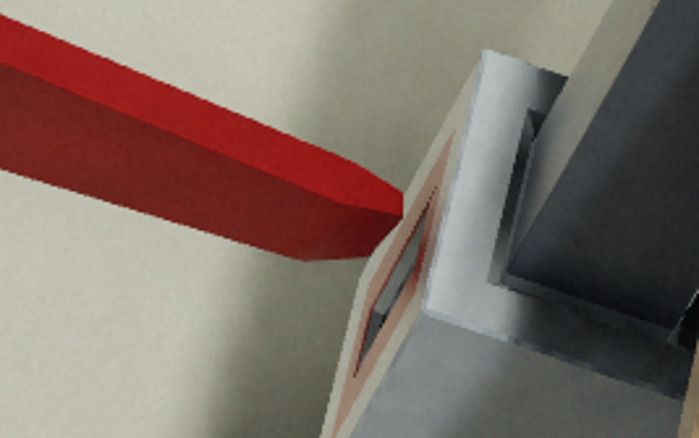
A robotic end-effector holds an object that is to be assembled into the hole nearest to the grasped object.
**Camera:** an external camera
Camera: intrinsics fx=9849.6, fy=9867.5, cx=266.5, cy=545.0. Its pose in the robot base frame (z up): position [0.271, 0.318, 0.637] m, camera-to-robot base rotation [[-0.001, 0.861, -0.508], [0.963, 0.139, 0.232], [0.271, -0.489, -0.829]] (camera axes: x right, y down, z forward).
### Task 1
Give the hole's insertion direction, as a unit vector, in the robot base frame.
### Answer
[0.22, 0.98, 0.01]

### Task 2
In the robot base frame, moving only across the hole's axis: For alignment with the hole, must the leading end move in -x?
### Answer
no

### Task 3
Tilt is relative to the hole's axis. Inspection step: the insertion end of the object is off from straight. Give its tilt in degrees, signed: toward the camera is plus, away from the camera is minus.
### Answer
-15°

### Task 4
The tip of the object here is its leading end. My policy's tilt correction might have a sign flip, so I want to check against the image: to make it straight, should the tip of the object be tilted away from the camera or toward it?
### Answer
The tip should be tilted toward the camera.

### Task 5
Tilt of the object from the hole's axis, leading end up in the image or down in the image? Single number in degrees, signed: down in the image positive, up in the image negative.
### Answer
-2

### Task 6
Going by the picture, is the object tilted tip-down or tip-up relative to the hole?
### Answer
tip-up

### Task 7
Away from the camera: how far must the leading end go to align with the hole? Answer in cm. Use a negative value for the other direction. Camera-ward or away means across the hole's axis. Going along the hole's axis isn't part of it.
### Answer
+0.2

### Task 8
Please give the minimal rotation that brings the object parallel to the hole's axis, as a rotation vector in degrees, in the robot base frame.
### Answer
[11, -2, -10]

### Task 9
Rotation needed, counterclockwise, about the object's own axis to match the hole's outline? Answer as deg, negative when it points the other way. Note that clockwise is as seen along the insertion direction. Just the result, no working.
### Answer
-3

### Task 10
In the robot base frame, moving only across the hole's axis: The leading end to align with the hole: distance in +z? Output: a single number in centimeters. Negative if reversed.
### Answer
-0.4

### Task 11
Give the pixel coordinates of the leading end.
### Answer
(385, 227)

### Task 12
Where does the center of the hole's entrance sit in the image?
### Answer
(393, 288)

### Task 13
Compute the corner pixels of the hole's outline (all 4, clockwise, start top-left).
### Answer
(428, 207), (412, 267), (359, 368), (374, 308)

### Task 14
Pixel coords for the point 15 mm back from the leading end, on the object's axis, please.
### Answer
(183, 165)

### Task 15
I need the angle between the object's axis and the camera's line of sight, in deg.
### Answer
69

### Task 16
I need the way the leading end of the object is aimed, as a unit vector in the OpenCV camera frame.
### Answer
[0.90, 0.26, 0.35]

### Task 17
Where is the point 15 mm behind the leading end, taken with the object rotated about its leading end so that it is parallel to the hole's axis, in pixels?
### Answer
(174, 155)

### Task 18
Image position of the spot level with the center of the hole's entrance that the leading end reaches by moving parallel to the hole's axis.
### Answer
(414, 236)
